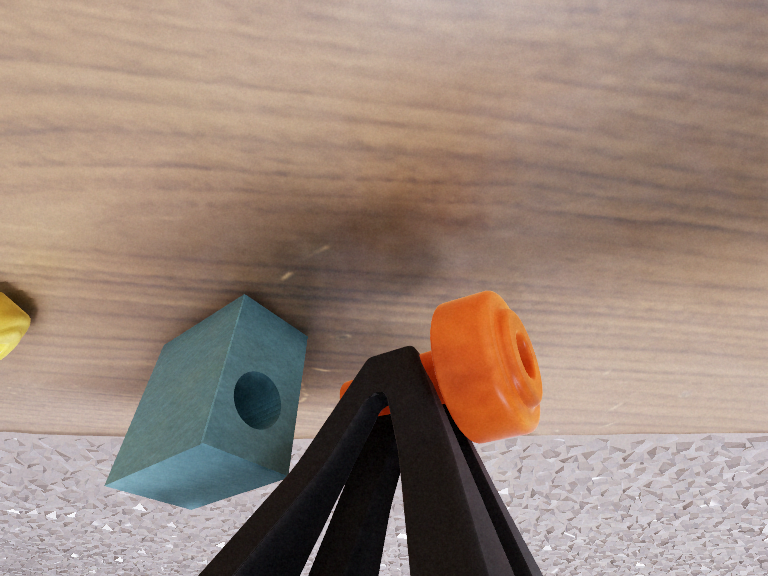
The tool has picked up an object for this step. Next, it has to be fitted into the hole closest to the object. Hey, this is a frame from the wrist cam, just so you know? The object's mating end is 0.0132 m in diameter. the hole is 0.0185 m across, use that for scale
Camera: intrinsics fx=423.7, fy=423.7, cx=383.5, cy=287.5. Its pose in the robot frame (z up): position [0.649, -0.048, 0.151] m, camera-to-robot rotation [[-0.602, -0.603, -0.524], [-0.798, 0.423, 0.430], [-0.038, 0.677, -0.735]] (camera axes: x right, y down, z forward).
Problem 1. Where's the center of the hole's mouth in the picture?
(258, 399)
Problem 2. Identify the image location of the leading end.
(349, 398)
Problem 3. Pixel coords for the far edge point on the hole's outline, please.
(278, 392)
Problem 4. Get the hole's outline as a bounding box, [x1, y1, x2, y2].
[233, 371, 281, 429]
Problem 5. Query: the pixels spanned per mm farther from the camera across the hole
2.5
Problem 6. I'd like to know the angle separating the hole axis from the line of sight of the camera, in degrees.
43.7
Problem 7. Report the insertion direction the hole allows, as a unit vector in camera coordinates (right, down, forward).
[-0.80, 0.42, 0.43]
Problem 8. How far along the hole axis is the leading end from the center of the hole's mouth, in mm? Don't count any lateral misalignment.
31.5 mm
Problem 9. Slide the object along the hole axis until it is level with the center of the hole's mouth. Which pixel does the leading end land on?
(272, 430)
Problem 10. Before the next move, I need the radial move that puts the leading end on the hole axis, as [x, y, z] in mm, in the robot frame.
[8.0, 0.0, -6.6]
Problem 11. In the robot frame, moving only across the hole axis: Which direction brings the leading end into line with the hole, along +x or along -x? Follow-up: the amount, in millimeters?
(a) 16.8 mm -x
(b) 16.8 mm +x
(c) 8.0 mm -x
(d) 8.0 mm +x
d
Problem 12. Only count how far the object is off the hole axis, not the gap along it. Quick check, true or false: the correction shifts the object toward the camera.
True
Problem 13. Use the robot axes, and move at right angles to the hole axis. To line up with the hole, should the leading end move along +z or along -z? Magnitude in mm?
6.6 mm -z
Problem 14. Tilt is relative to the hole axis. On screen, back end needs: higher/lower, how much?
Higher, 6.4°
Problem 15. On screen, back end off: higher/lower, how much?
Lower, 6.4°
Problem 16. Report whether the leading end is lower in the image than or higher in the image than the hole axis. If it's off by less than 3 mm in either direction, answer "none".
Lower
